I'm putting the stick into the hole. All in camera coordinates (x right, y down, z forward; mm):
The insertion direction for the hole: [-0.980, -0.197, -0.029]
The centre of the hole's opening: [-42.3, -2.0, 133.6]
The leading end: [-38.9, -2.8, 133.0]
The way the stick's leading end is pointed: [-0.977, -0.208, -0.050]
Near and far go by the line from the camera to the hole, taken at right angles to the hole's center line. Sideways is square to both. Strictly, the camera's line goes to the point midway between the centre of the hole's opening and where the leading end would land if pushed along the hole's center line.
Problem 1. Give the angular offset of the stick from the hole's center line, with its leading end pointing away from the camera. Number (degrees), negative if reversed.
-1
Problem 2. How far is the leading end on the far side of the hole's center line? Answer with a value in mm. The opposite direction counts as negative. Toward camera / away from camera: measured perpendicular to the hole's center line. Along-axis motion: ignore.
-0.8
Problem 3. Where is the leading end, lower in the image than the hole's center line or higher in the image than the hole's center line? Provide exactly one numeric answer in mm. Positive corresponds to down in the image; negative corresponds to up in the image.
-1.4
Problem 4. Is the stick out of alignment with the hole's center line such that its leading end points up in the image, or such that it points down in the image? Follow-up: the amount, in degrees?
1 degree up
